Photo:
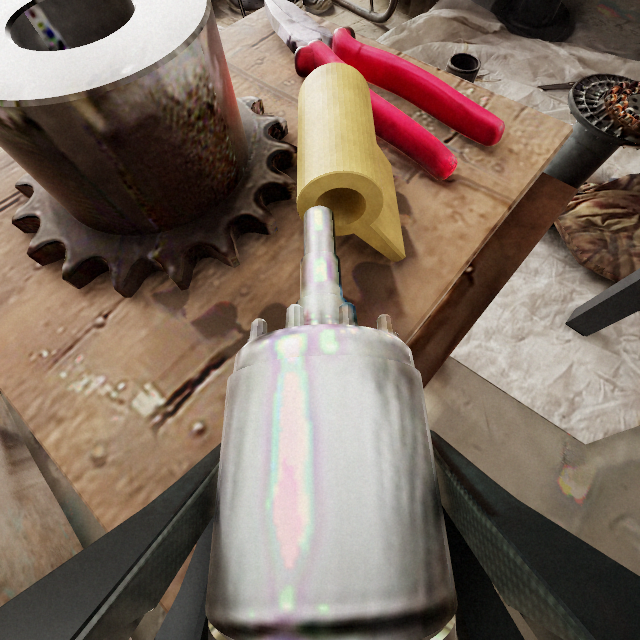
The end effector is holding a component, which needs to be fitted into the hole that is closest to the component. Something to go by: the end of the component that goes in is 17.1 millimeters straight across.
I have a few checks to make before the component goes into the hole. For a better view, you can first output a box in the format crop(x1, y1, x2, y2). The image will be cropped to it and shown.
crop(230, 170, 450, 390)
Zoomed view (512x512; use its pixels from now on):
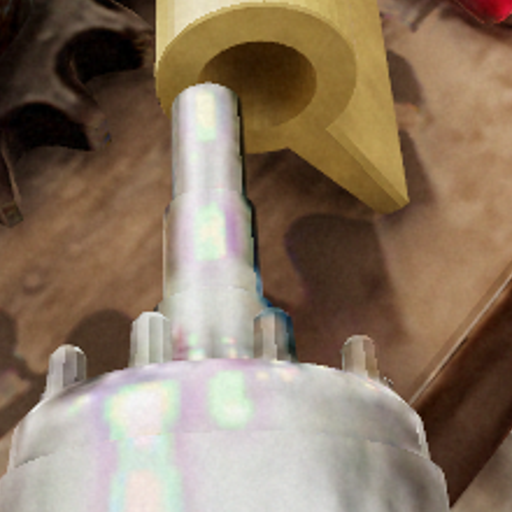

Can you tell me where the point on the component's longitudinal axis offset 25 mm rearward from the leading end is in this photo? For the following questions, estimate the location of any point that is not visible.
(211, 238)

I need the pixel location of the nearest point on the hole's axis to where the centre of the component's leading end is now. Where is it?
(257, 104)

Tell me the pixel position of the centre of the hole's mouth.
(256, 88)

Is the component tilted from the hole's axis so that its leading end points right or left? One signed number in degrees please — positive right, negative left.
0

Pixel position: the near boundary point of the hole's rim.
(256, 40)

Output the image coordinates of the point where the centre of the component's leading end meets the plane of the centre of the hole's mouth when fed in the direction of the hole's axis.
(206, 89)

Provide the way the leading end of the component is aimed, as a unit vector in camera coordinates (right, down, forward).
[-0.03, -0.91, 0.42]

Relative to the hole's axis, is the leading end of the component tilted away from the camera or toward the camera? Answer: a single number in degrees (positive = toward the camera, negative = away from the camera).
0

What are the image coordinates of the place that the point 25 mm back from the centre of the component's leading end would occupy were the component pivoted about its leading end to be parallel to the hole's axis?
(210, 239)

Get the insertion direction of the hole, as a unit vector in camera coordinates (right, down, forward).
[-0.02, -0.91, 0.41]

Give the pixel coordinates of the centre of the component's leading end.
(207, 105)

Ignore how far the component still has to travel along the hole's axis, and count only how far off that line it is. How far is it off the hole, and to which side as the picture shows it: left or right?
8.0 mm to the left

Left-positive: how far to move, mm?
-8.0 mm
